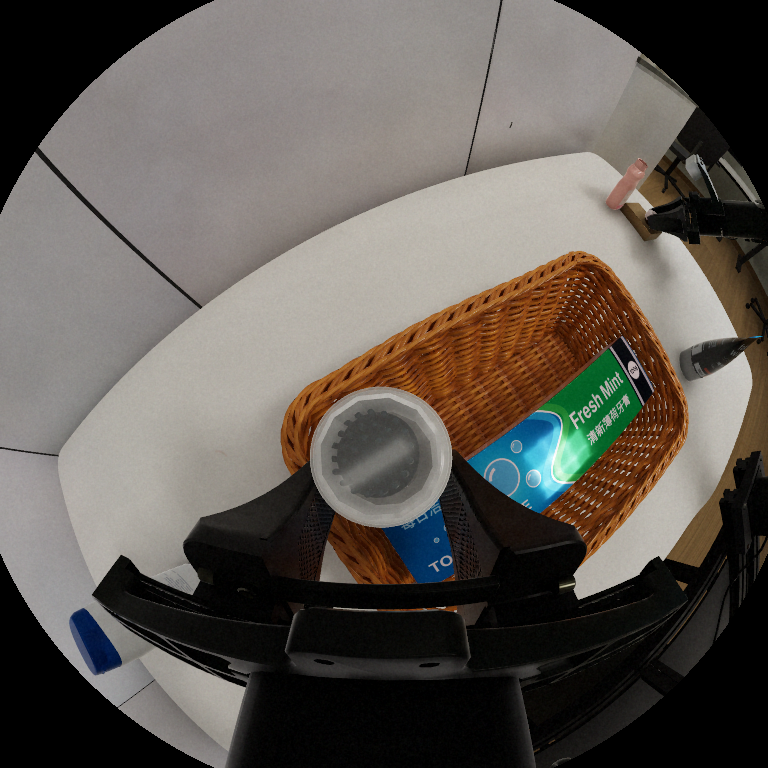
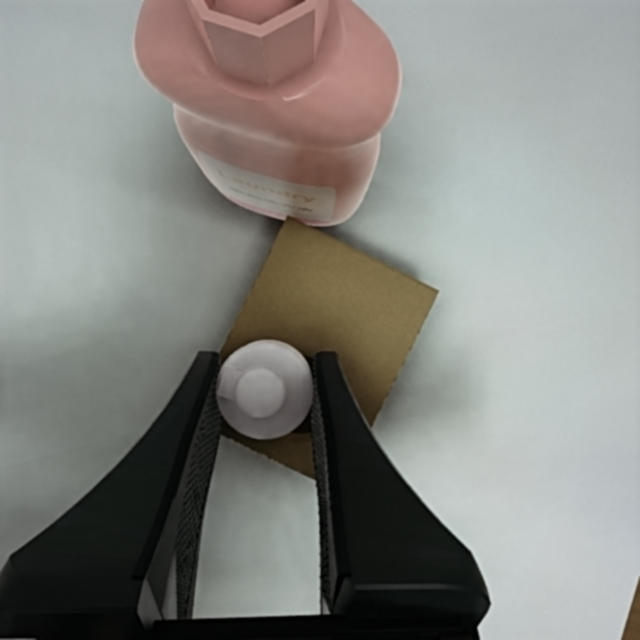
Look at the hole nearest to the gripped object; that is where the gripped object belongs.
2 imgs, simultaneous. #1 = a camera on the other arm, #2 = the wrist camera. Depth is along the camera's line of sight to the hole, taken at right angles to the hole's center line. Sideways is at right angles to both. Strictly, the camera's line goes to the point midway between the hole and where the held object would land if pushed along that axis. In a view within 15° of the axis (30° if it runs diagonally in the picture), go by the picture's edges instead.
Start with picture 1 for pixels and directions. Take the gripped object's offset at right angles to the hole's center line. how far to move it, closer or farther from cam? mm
farther, 9.9 mm
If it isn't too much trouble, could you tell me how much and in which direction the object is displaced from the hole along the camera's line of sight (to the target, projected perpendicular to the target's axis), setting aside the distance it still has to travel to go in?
9.9 mm toward the camera
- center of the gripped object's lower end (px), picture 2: (268, 383)
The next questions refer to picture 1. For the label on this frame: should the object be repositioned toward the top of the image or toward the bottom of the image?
Bottom
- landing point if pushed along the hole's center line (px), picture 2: (271, 379)
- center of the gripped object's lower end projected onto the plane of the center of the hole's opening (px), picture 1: (647, 223)
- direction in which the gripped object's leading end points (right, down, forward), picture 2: [-0.03, 0.00, 1.00]
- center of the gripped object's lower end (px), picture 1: (650, 220)
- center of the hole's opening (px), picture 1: (650, 223)
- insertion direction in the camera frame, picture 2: [-0.03, -0.02, 1.00]
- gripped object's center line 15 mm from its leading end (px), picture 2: (264, 391)
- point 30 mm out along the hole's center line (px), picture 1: (659, 213)
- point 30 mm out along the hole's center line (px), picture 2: (297, 421)
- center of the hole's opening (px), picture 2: (299, 399)
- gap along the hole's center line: 9.7 mm
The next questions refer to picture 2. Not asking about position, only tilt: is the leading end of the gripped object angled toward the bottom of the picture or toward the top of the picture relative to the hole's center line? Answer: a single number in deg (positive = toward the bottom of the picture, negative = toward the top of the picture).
1
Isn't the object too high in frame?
Yes
